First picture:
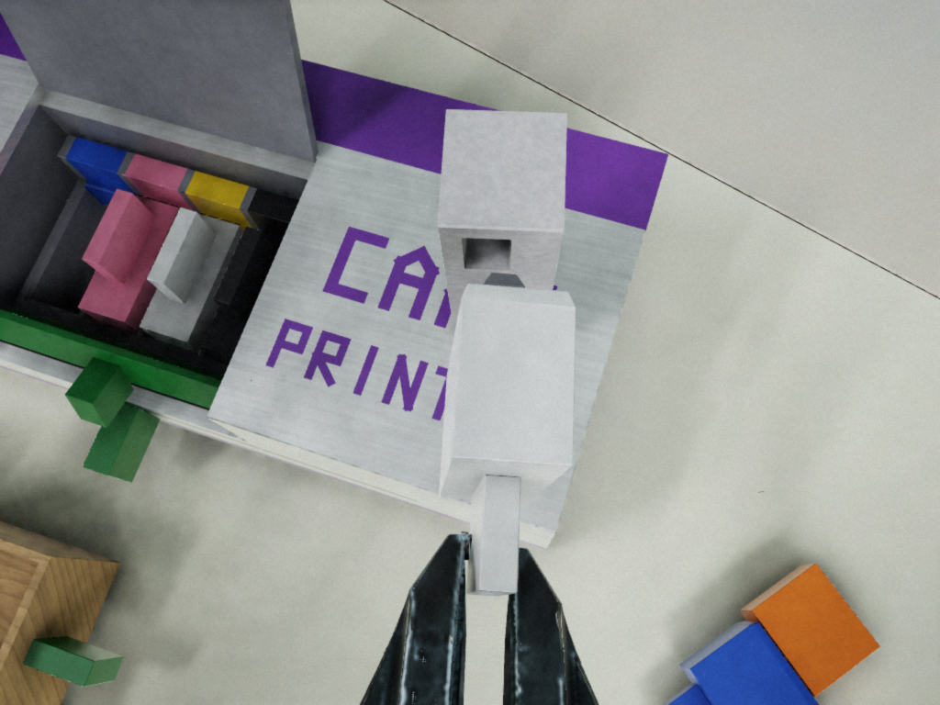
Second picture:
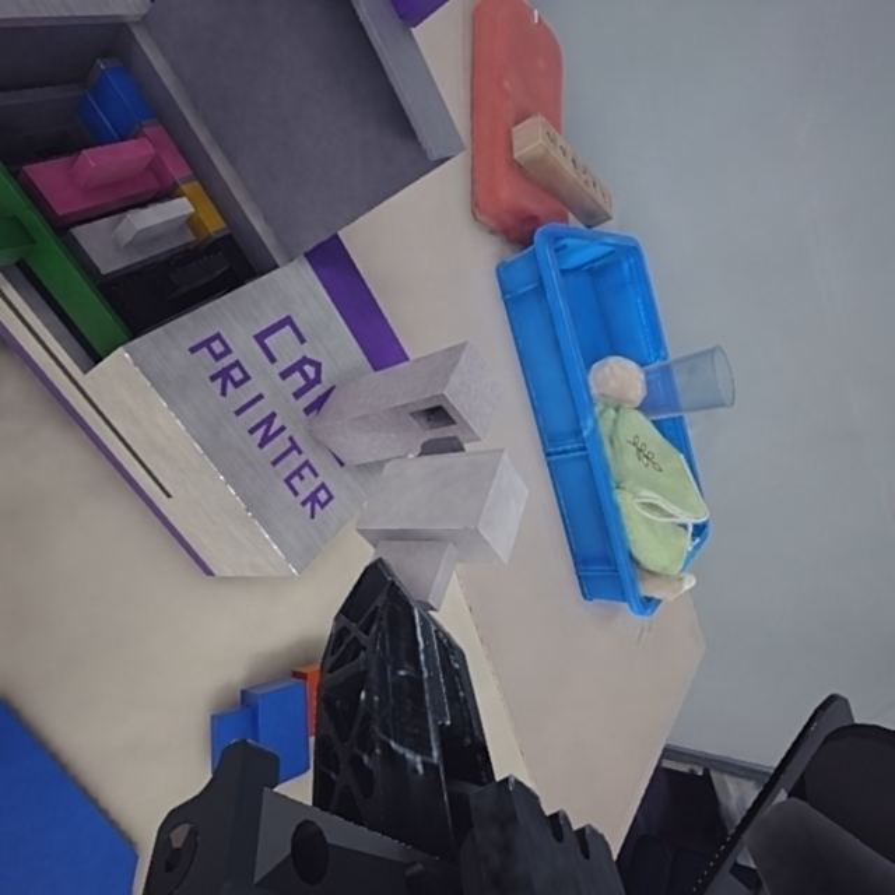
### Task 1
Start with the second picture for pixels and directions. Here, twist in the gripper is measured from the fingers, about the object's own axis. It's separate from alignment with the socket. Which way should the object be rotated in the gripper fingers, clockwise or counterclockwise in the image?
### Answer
Counterclockwise
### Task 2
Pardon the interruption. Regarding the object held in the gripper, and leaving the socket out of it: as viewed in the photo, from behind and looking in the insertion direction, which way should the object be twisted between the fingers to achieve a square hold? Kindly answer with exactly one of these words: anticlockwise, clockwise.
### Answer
anticlockwise
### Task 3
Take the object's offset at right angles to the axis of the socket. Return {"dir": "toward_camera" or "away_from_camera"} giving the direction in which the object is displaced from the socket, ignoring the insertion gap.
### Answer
{"dir": "toward_camera"}
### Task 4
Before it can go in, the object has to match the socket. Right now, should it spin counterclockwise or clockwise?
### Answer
counterclockwise
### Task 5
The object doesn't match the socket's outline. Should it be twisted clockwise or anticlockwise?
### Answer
anticlockwise
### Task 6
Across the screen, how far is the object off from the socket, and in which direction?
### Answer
8 mm to the right
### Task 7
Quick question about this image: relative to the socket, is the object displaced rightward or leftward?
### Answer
It's displaced rightward.
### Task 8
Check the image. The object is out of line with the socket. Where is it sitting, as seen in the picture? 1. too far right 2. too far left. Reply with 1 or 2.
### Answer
1
